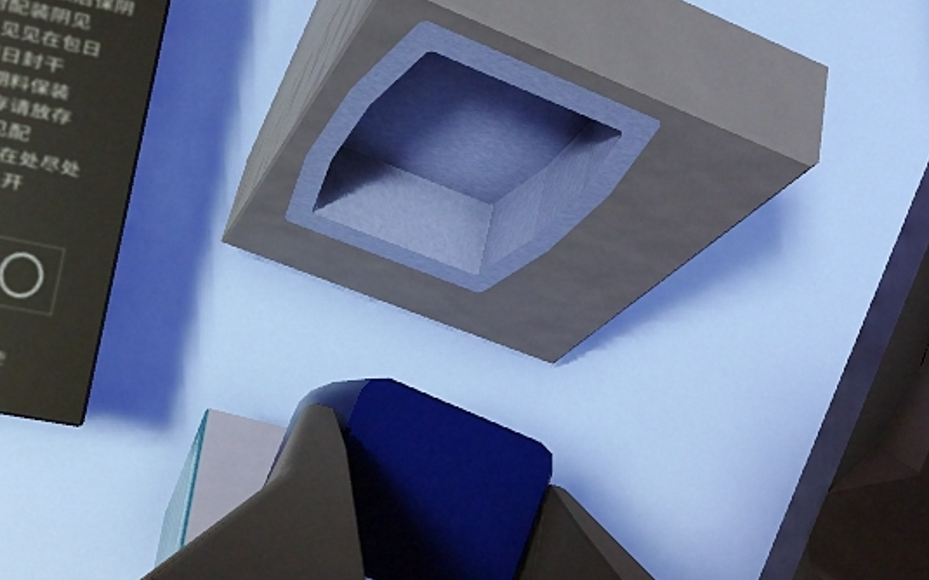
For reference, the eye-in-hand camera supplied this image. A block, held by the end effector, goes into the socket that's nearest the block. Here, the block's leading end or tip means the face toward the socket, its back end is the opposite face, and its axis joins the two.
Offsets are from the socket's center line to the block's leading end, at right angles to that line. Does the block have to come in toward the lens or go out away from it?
in

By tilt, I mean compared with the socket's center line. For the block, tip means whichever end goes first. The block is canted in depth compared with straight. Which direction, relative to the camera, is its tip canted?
Toward the camera

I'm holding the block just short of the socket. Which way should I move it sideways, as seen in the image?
Left.

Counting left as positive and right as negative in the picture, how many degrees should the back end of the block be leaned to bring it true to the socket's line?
-8°

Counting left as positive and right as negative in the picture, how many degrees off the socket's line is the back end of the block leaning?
8°

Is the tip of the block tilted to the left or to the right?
The tip is tilted to the right.
